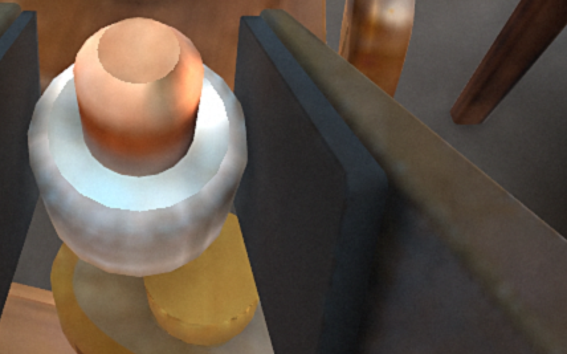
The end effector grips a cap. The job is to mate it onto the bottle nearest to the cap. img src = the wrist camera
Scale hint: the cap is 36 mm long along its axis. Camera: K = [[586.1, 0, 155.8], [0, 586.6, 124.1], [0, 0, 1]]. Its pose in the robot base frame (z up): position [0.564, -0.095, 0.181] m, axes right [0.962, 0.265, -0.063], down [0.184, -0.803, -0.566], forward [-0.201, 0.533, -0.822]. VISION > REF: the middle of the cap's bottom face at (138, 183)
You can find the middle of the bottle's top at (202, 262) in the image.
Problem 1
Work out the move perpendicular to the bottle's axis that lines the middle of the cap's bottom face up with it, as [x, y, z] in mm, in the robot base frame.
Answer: [10.8, 0.3, 0.0]
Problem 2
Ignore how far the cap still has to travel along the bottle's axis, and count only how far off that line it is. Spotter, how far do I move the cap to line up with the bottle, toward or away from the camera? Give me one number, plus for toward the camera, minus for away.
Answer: +3.3 mm
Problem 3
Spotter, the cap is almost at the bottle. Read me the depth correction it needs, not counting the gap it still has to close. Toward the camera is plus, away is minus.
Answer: +3.3 mm
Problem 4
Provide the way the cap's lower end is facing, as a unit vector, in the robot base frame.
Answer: [-0.11, 0.05, -0.99]
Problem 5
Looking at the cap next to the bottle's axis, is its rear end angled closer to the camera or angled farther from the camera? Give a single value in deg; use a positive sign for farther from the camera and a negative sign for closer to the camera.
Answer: -5
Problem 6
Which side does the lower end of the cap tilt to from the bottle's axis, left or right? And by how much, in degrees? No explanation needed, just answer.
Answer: 5 deg left
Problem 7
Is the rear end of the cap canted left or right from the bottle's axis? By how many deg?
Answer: 5 deg right
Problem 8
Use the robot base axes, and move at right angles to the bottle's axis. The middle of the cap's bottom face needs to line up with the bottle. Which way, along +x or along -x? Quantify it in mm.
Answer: 10.8 mm +x
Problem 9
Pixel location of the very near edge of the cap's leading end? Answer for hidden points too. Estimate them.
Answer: (143, 276)
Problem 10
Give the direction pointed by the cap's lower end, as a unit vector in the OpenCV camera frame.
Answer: [-0.03, 0.50, 0.86]
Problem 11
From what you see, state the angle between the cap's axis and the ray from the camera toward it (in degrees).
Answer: 24
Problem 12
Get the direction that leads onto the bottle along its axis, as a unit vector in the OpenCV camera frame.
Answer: [0.06, 0.57, 0.82]
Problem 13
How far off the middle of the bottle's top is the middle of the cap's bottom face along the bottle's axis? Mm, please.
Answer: 28.7 mm
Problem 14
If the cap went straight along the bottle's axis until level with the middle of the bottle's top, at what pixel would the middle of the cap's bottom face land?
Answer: (151, 251)
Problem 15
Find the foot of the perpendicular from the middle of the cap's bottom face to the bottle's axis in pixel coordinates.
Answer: (203, 195)
